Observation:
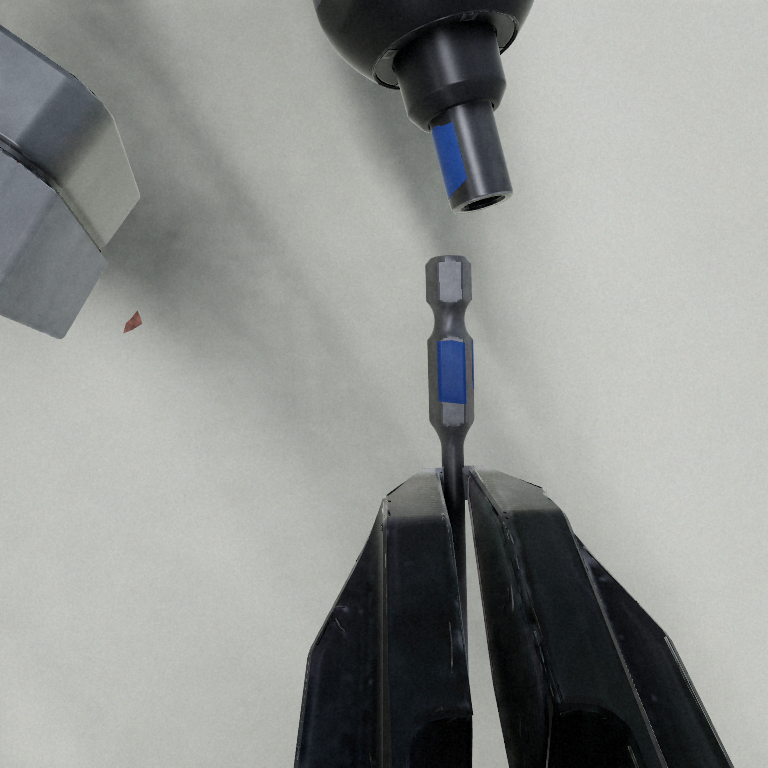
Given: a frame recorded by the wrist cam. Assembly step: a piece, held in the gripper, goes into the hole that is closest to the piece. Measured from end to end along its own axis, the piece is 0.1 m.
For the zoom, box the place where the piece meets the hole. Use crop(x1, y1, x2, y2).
crop(300, 40, 640, 380)
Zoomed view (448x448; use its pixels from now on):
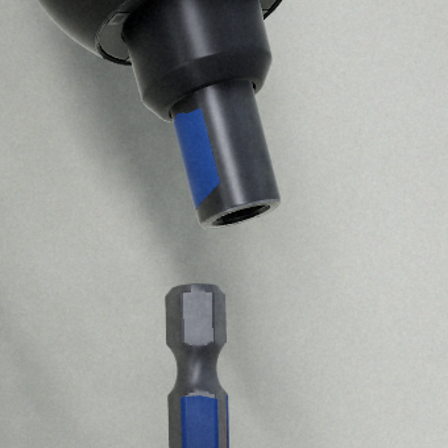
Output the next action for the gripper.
Tilt the piece's tail end 13° to the right, pivoting on its leading end. Shift the piece 7.3 mm to the right and 6.7 mm away from the viewer. Then slide it straight in.
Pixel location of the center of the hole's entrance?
[240, 215]
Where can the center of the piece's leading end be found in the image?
[194, 286]
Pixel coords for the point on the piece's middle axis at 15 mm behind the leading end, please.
[198, 413]
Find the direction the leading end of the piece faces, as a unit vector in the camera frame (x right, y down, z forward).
[-0.03, -1.00, -0.08]
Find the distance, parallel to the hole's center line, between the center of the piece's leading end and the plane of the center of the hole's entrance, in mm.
7.5 mm
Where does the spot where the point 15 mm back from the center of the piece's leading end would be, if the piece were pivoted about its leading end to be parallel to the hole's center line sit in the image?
[226, 409]
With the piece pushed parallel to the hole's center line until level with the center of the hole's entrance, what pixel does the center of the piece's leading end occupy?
[178, 223]
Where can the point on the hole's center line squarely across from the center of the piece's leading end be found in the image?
[255, 275]
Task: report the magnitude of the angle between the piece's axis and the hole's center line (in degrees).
13°
